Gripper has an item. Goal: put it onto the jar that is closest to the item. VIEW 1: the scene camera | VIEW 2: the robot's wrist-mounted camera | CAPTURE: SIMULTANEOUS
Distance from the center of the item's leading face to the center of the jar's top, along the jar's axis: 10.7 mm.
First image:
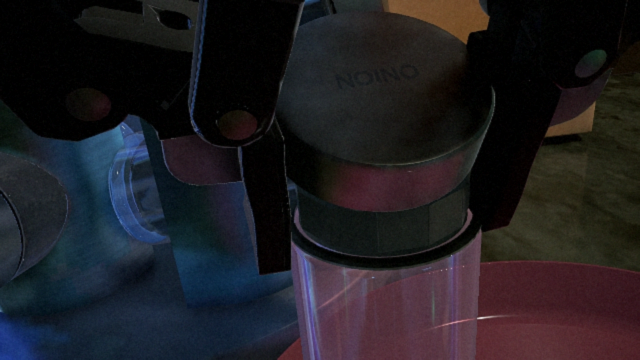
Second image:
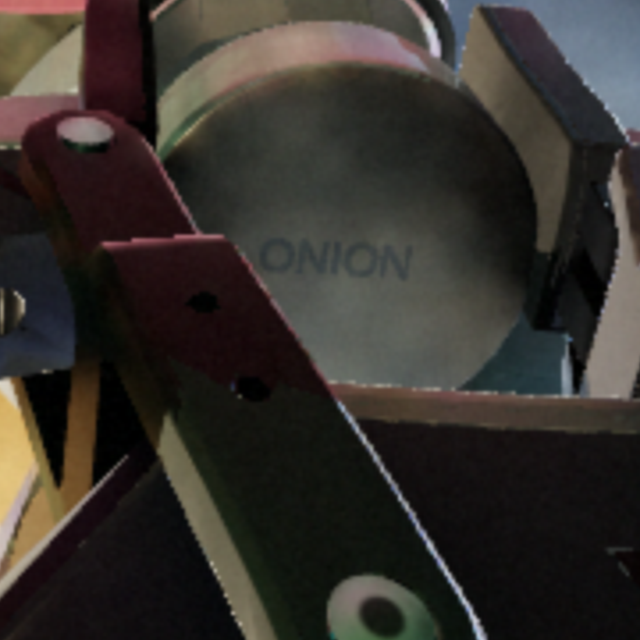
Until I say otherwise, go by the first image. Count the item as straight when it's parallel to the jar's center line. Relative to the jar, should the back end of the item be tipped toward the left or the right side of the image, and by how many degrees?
Toward the left side, 8.2 degrees
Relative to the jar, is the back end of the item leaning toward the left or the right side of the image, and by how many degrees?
Toward the right side, 8.2 degrees
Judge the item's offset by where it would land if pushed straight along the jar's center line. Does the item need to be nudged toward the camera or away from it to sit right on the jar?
Away from it
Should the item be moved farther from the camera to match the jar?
Yes
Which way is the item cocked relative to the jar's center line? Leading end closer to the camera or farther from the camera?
Farther
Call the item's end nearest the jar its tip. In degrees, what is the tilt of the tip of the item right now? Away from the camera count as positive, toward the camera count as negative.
+25.8°
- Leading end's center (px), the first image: (370, 125)
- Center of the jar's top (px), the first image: (380, 169)
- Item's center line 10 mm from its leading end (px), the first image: (376, 88)
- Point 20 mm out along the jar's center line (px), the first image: (376, 78)
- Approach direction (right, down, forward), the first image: [0.09, 0.90, 0.43]
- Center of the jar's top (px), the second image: (287, 133)
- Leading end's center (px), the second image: (312, 203)
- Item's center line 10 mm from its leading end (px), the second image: (329, 244)
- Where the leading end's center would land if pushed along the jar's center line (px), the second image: (303, 130)
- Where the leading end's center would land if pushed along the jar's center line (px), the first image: (373, 172)
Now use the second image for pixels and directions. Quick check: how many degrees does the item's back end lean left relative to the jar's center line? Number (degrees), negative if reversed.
-6.3
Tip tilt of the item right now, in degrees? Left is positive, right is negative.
+6.3°
